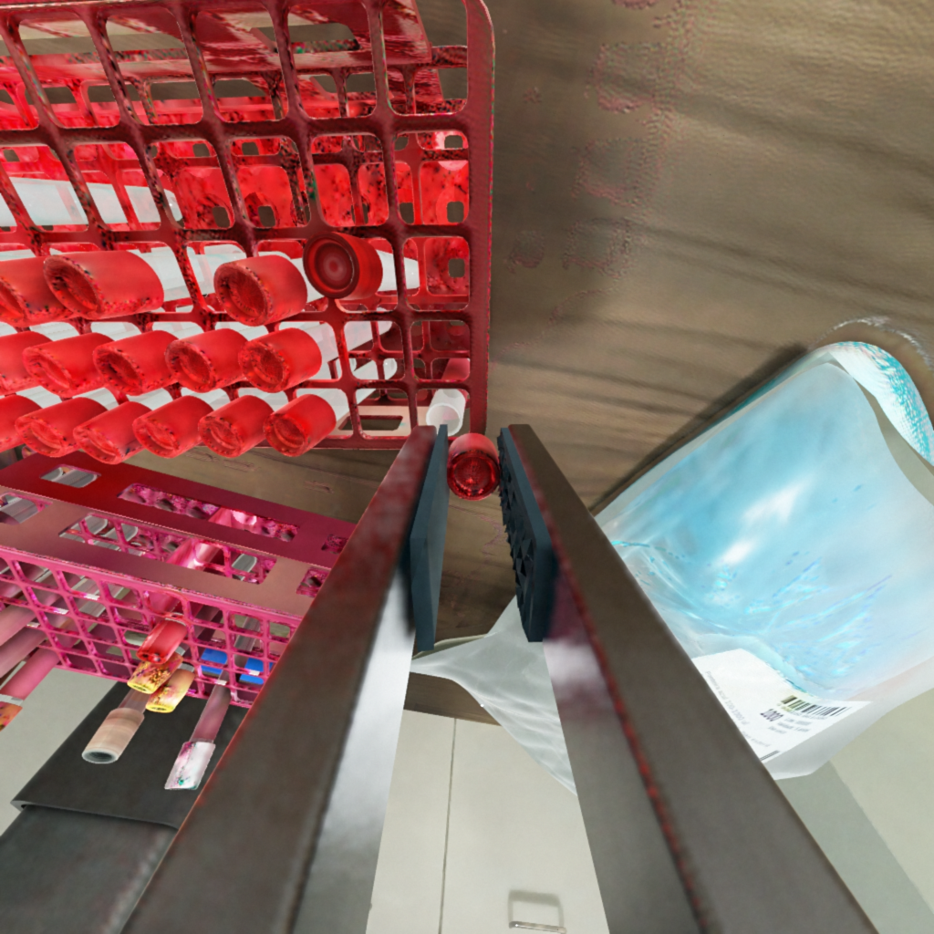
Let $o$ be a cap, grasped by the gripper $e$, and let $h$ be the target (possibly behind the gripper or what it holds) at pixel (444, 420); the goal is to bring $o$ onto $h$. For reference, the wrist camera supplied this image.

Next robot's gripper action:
Tilt the cap's tail end 11° to the far side, pivoting on its leading end. Shift the cap 10.2 mm left and 6.4 mm to the near side. Then push it straight on.
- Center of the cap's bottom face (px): [472, 456]
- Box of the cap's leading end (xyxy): [447, 432, 496, 479]
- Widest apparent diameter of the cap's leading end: 49 px
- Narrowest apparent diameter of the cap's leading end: 46 px
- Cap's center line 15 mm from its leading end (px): [473, 474]
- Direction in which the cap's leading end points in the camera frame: [0.00, -0.34, 0.94]
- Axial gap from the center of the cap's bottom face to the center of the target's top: 8.0 mm
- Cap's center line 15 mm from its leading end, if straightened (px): [470, 484]
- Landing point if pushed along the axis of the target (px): [473, 444]
